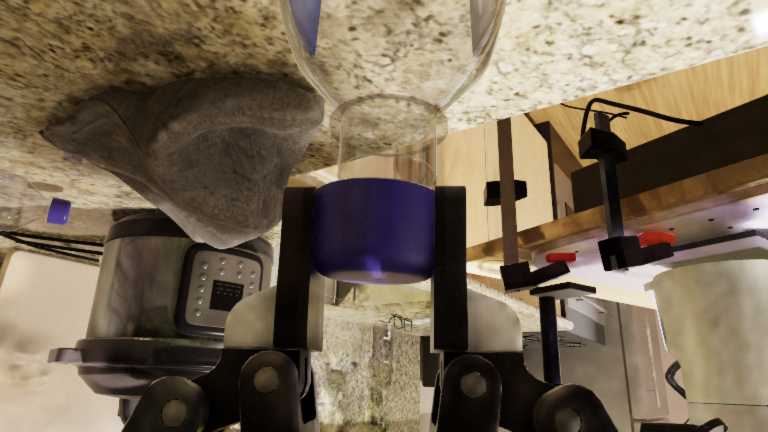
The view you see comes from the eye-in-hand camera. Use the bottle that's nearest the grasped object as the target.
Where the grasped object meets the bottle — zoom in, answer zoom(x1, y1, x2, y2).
zoom(260, 100, 490, 330)
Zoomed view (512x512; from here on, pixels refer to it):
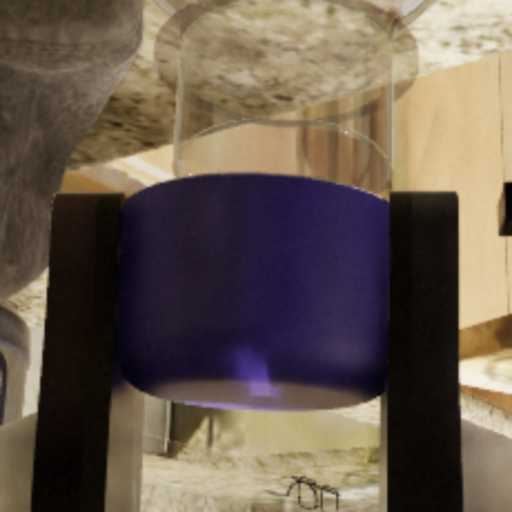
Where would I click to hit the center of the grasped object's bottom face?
(263, 217)
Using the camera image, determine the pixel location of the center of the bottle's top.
(282, 174)
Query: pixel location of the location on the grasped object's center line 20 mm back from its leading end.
(255, 396)
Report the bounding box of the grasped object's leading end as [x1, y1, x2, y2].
[122, 170, 404, 254]
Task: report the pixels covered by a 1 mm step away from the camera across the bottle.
3.4
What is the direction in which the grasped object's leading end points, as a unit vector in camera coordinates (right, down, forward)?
[0.04, -0.97, 0.26]
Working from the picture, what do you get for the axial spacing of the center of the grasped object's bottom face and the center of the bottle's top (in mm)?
6.3 mm
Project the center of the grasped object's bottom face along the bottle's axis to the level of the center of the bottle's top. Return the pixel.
(265, 164)
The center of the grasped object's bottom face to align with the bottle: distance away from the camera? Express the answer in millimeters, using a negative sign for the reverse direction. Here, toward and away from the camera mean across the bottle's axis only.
2.5
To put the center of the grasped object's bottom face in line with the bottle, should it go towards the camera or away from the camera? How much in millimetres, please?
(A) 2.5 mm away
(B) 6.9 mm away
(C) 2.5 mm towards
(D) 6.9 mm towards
A
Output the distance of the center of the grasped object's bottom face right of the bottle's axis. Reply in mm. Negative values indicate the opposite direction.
-1.9
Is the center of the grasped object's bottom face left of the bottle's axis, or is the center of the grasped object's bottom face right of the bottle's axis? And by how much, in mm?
left, 1.9 mm
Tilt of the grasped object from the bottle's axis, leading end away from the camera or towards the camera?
towards
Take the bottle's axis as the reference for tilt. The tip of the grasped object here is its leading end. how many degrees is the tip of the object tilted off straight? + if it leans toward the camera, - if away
+4.2°
